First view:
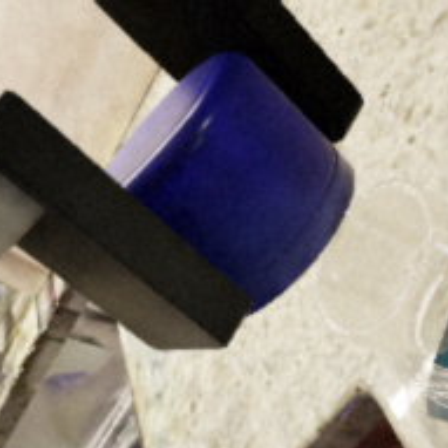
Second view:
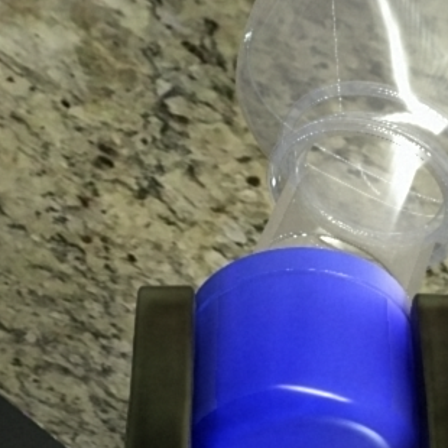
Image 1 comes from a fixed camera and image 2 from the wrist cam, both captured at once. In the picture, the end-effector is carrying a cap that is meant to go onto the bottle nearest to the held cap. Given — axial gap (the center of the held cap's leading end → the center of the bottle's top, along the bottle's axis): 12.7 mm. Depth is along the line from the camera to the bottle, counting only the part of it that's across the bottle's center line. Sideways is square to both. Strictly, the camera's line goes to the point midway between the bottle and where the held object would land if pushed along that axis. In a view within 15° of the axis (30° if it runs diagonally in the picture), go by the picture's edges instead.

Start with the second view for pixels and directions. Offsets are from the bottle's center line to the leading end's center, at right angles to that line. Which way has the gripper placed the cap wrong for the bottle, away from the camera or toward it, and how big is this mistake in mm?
Toward the camera, 6.7 mm.
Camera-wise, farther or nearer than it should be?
Nearer
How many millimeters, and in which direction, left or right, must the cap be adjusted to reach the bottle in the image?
2.1 mm, right
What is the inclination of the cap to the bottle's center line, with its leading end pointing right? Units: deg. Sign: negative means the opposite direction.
-18
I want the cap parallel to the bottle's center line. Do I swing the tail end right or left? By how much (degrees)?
Left, 18°
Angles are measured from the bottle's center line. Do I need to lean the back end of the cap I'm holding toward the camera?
No.
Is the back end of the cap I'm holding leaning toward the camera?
Yes.
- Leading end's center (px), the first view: [275, 240]
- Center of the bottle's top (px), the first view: [369, 258]
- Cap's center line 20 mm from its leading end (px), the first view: [172, 145]
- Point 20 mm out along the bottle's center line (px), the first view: [263, 208]
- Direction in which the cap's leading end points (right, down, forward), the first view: [0.68, 0.56, 0.47]
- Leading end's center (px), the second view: [300, 320]
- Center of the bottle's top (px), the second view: [329, 287]
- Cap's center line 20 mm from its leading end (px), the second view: [301, 445]
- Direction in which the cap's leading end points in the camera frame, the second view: [0.01, -0.71, 0.71]
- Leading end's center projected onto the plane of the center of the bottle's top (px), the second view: [327, 255]
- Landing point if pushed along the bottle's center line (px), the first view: [338, 268]
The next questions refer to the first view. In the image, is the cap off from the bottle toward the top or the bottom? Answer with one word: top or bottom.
bottom
